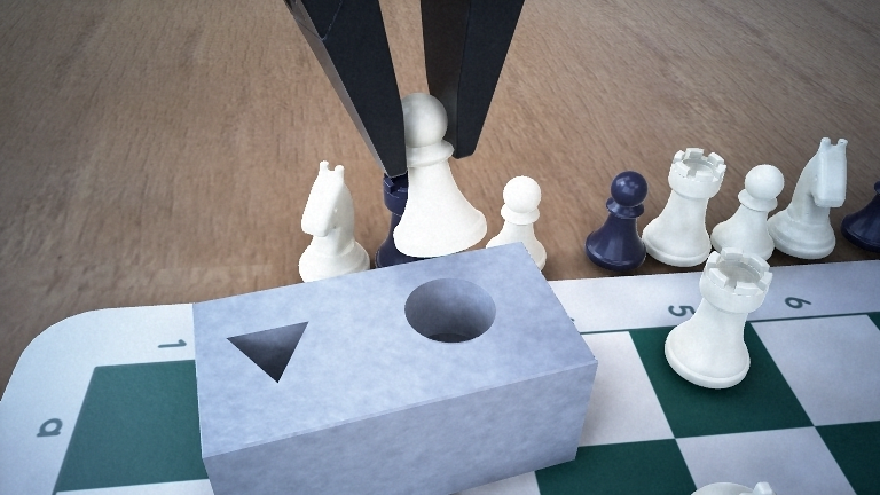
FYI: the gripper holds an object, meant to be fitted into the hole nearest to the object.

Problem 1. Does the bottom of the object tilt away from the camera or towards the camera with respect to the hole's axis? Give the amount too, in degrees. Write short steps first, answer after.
If it were straight, the object would be seen about 51° from end-on
It's seen about 67° from end-on
Its tail end leans 67 - 51 = 16° away from the camera, so its bottom points towards the camera
Final answer: towards, 16°
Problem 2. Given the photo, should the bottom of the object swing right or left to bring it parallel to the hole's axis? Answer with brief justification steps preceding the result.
Bottom at (441, 239)
30 mm back along its center line: (416, 105)
If it were straight, that would be at (445, 118)
The difference has a component of 30.2 px left
At about 5.04 px/mm, that's 30.2 / 5.04 = 6.0 mm
Its tail end leans asin(6.0 / 30) = 12° that way, so its bottom points right
Final answer: left
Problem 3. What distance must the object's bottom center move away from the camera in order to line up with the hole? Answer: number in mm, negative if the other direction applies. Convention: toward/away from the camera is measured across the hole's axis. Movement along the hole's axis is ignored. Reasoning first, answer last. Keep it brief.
Bottom at (441, 239), hole at (450, 308)
Gap along the axis ≈ 18.7 mm
Pushed straight in, it lands at (440, 300)
Its miss has a component of 8.1 px away from the camera
Scale that way ≈ 2.97 px/mm
Offset = 8.1 / 2.97 = 2.7 mm
Final answer: -2.7
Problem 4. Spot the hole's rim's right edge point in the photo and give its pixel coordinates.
(496, 310)
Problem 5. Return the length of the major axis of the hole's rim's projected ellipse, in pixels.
91 px
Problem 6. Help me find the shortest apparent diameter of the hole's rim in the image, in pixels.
64 px
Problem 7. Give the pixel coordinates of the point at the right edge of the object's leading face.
(487, 232)
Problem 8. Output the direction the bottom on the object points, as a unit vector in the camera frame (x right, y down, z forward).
[0.17, 0.90, 0.40]
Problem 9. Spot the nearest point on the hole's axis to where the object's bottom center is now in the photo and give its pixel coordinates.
(452, 247)
